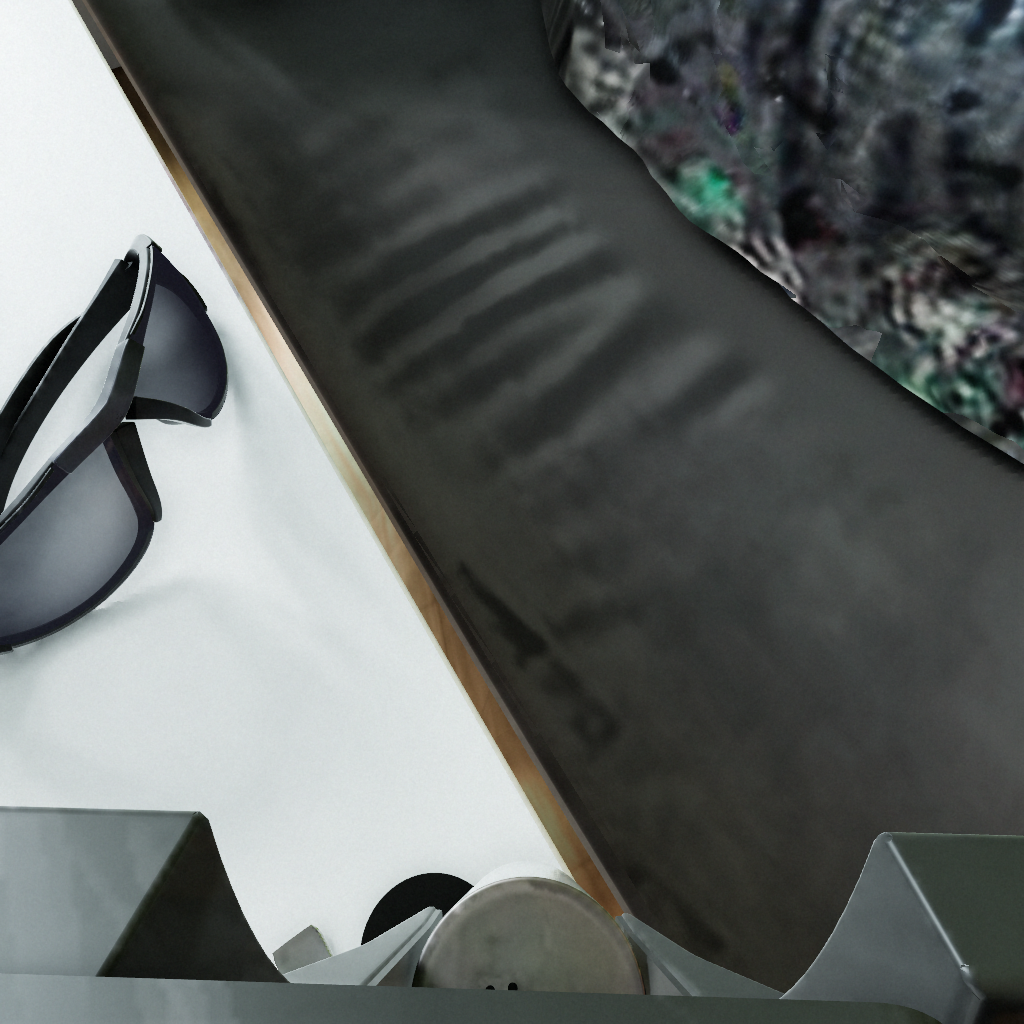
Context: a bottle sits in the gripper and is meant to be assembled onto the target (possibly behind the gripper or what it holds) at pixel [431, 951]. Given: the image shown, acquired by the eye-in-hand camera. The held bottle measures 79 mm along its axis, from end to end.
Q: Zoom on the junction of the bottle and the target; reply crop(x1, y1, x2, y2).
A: crop(240, 534, 730, 1024)
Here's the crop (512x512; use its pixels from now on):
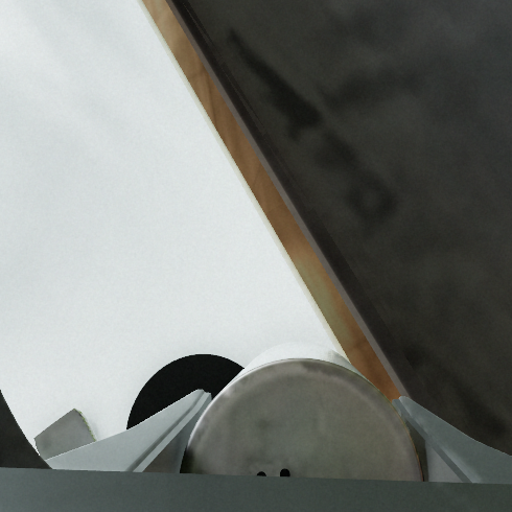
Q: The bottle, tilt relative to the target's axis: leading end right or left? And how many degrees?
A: 1 deg left
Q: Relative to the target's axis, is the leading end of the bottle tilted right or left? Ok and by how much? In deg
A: 1 deg left
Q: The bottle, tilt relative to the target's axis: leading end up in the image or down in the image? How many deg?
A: 4 deg up
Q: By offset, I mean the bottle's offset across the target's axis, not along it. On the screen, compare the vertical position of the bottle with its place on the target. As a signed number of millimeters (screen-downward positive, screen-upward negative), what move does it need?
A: +2.7 mm
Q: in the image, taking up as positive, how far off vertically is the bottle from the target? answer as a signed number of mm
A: +2.7 mm
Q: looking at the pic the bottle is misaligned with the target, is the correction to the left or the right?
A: to the left
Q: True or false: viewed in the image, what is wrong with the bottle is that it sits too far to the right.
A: True
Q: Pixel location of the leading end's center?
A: (300, 422)
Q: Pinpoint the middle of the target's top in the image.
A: (200, 436)
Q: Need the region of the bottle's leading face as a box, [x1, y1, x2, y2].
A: [225, 341, 375, 509]
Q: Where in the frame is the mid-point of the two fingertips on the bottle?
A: (294, 414)
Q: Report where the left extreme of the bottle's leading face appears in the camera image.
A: (225, 422)
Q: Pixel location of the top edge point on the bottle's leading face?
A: (299, 341)
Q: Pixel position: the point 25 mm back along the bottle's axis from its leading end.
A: (300, 438)
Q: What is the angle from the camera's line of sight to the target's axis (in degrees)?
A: 7
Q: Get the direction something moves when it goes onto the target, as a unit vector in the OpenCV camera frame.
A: [0.03, 0.43, 0.90]
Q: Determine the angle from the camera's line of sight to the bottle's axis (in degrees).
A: 6
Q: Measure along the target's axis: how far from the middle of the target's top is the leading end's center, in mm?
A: Unclear from nearly end-on: roughly 0 to 23 mm. A look from the side would help.
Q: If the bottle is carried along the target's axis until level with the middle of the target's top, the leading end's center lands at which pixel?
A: (300, 422)
